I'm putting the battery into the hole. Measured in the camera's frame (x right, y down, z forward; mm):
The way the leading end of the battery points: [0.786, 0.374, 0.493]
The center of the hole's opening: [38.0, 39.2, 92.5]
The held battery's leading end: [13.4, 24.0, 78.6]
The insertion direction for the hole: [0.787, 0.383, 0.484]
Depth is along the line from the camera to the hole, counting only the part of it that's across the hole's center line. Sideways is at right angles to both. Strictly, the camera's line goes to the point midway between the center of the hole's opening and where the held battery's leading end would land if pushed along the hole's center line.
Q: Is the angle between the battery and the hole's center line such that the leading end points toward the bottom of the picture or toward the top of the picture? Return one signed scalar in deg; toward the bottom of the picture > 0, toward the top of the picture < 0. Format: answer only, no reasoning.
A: -1
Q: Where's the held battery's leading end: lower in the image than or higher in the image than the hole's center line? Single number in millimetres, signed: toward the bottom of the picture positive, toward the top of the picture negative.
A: -3
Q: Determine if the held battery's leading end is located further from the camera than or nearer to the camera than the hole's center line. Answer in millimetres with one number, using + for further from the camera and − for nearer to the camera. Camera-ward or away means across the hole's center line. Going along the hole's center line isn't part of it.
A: 1
